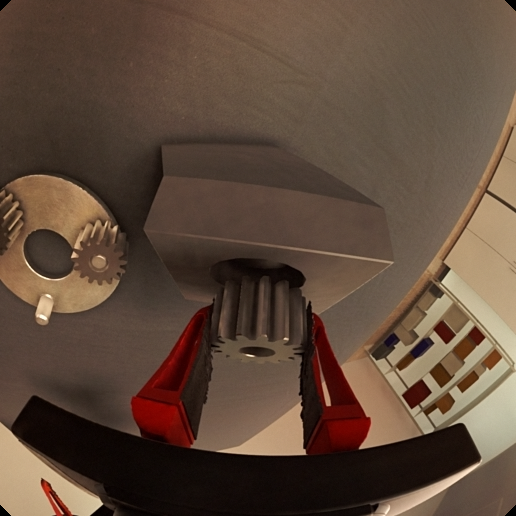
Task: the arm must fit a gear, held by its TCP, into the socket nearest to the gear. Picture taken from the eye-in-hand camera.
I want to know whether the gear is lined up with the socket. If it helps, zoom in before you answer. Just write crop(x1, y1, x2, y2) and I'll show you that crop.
crop(130, 260, 300, 430)
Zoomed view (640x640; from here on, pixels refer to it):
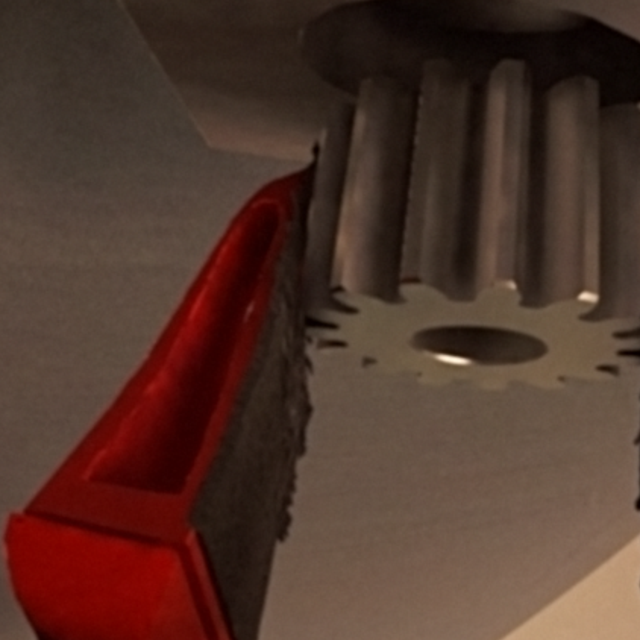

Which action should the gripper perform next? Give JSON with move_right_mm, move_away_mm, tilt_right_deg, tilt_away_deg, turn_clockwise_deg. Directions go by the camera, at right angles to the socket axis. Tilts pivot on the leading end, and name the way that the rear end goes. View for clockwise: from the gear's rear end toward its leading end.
{"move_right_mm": -2.5, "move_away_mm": -3.1, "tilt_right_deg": -1, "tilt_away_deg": 13, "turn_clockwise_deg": 0}
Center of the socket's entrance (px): [478, 71]
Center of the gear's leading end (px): [490, 151]
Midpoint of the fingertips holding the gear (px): [485, 211]
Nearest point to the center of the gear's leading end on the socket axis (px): [471, 142]
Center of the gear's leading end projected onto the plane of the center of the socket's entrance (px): [497, 82]
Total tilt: 13 deg
